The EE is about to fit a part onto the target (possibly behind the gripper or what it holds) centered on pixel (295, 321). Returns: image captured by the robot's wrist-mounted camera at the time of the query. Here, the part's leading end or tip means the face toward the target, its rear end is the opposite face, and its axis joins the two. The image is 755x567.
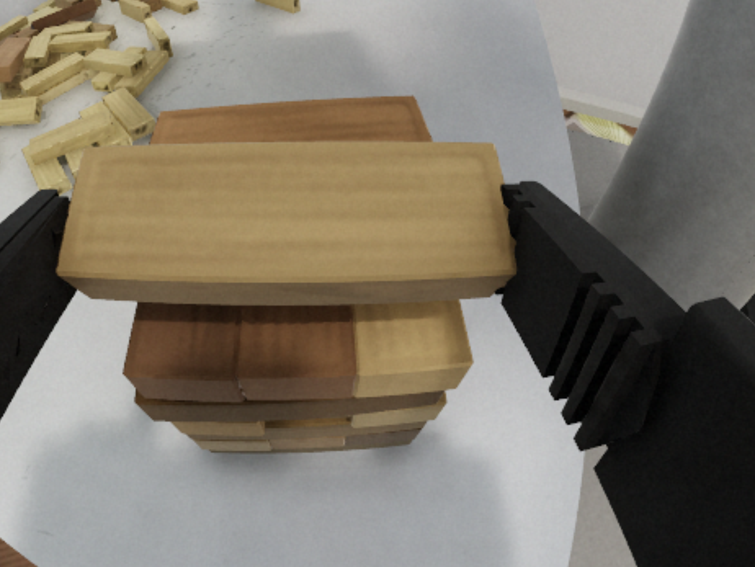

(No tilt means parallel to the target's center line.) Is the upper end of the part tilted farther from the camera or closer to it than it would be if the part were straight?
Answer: closer
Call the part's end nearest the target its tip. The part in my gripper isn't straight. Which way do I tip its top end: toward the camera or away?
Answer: Away from the camera.
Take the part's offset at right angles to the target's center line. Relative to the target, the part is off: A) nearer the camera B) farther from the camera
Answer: B
